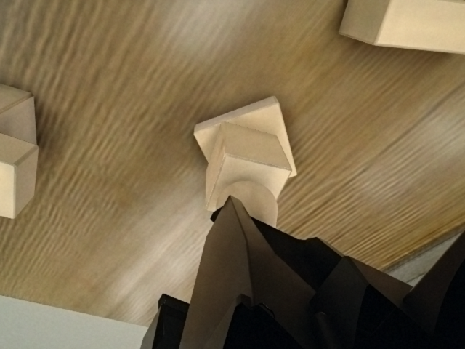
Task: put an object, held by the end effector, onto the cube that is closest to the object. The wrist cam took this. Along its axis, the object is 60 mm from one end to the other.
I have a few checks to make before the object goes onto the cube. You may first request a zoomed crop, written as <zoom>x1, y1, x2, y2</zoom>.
<zoom>180, 120, 350, 290</zoom>
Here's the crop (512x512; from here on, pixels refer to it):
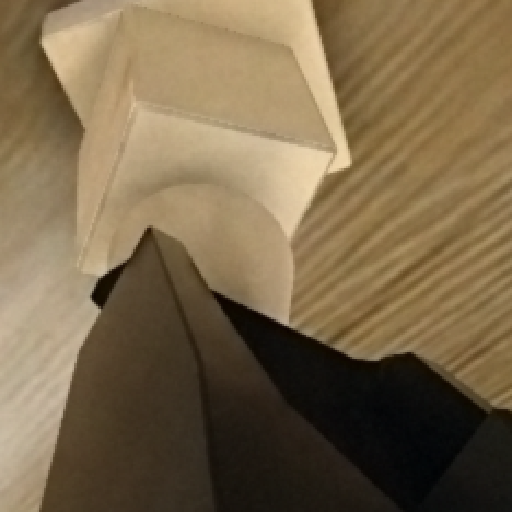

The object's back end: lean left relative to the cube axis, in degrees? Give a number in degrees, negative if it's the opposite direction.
5

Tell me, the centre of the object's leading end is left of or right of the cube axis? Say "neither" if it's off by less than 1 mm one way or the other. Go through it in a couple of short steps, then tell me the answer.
Leading end at (199, 269), cube at (202, 215)
Gap along the axis ≈ 9.4 mm
Pushed straight on, it lands at (191, 221)
Its miss has a component of 11.7 px left
Scale that way ≈ 7.1 px/mm
Offset = 11.7 / 7.1 = 1.6 mm
So: left

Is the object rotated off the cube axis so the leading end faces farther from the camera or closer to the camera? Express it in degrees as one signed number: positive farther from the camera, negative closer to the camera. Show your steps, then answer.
Leading end at (199, 269)
10 mm back along its center line: (198, 307)
If it were straight, that would be at (209, 328)
The difference has a component of 18.5 px closer to the camera
At about 5.63 px/mm, that's 18.5 / 5.63 = 3.3 mm
Its back end leans asin(3.3 / 10) = 19° that way, so its leading end points farther from the camera
So: 19

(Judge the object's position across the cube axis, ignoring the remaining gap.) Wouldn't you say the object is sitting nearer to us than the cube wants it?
No

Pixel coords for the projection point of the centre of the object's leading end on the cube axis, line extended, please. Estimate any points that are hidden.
(211, 263)
